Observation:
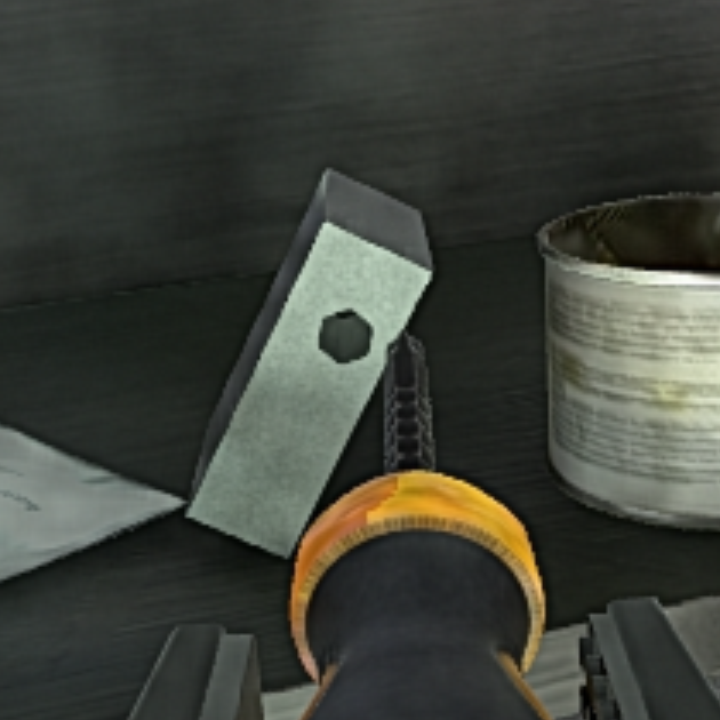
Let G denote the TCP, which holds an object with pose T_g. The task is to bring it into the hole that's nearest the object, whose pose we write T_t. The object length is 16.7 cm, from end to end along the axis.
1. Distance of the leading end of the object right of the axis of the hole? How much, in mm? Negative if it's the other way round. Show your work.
Leading end at [403, 335], hole at [345, 337]
Gap along the axis ≈ 26.5 mm
Pushed straight in, it lands at [397, 290]
Its miss has a component of 54.7 px right
Scale that way ≈ 5.92 px/mm
Offset = 54.7 / 5.92 = 9.2 mm
=> 9.2
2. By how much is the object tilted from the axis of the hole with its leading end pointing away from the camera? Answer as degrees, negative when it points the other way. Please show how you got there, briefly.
If it were straight, the object would be seen about 17° from end-on
It's seen about 21° from end-on
Its rear end leans 21 - 17 = 4° farther from the camera, so its leading end points closer to the camera
=> -4
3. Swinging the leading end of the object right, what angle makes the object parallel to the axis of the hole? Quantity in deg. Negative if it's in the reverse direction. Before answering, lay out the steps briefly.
Leading end at [403, 335]
50 mm back along its center line: [410, 488]
If it were straight, that would be at [419, 456]
The difference has a component of 10.1 px left
At about 8.41 px/mm, that's 10.1 / 8.41 = 1.2 mm
Its rear end leans asin(1.2 / 50) = 1° that way, so its leading end points right
=> -1
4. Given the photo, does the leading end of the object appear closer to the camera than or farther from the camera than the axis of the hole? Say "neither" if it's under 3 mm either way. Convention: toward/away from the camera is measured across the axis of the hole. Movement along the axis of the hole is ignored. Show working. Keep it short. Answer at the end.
Leading end at [403, 335], hole at [345, 337]
Gap along the axis ≈ 26.5 mm
Pushed straight in, it lands at [397, 290]
Its miss has a component of 43.2 px closer to the camera
Scale that way ≈ 5.74 px/mm
Offset = 43.2 / 5.74 = 7.5 mm
=> closer
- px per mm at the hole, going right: 5.9
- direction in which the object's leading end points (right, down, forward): [0.00, -0.46, 0.89]
